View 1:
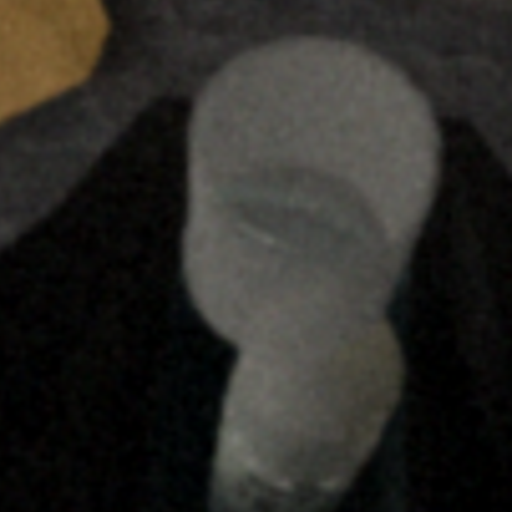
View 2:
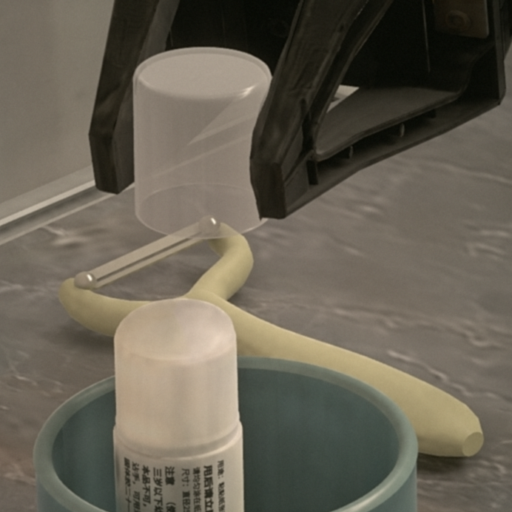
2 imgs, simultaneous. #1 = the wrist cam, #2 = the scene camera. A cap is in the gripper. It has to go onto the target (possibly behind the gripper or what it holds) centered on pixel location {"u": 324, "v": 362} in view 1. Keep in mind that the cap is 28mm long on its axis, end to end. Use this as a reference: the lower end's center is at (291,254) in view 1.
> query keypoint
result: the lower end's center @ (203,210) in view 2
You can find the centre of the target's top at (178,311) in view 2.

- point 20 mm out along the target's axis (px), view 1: (347,307)
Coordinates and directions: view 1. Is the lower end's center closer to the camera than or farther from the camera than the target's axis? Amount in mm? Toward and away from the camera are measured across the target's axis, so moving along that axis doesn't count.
farther, 2.1 mm
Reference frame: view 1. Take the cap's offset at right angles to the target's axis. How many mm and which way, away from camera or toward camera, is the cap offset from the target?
2.1 mm away from the camera.
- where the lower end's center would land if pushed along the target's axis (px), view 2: (207,326)
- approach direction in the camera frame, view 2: [0.03, 0.89, 0.46]
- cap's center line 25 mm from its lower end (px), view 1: (314,150)
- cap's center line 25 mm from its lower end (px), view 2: (202,85)
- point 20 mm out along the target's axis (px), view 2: (174,216)
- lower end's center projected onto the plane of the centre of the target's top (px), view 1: (272,327)
